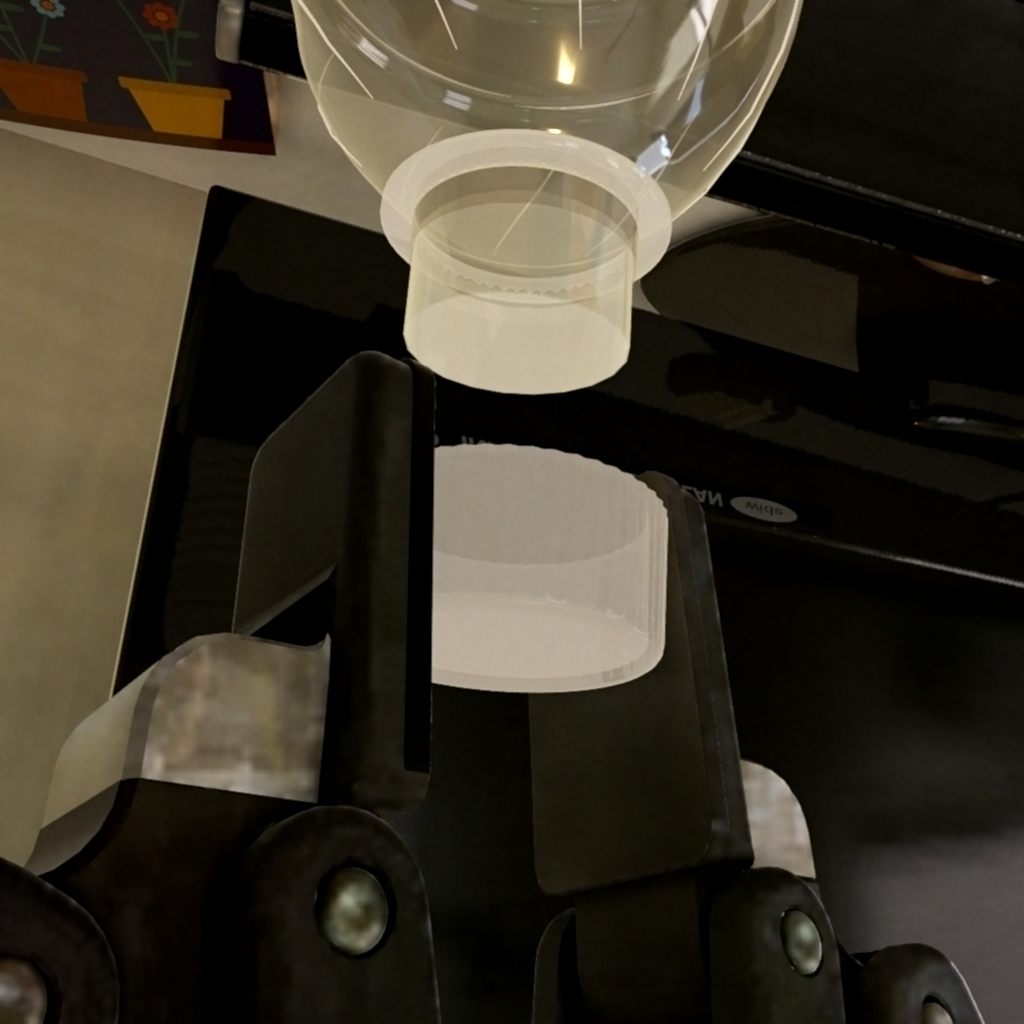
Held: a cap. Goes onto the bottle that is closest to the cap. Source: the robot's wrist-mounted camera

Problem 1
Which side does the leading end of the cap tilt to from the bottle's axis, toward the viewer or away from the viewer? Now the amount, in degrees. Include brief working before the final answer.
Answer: If it were straight, the cap would be seen about 73° from end-on
It's seen about 67° from end-on
Its rear end leans 73 - 67 = 6° toward the viewer, so its leading end points away from the viewer
So: 6° away
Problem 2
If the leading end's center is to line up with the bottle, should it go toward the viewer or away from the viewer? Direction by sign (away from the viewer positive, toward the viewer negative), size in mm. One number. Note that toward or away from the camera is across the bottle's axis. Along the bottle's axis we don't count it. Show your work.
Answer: Leading end at [509, 515], bottle at [516, 348]
Gap along the axis ≈ 20.8 mm
Pushed straight on, it lands at [524, 315]
Its miss has a component of 33.7 px toward the viewer
Scale that way ≈ 4.5 px/mm
Offset = 33.7 / 4.5 = 7.5 mm
So: 7.5
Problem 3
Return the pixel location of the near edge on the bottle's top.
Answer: [520, 292]
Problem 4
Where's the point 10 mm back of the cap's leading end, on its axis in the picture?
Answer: [502, 617]
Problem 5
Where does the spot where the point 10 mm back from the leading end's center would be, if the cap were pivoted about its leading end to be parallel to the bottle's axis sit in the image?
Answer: [502, 621]
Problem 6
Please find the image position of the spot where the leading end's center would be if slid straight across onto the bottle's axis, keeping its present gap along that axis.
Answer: [502, 536]
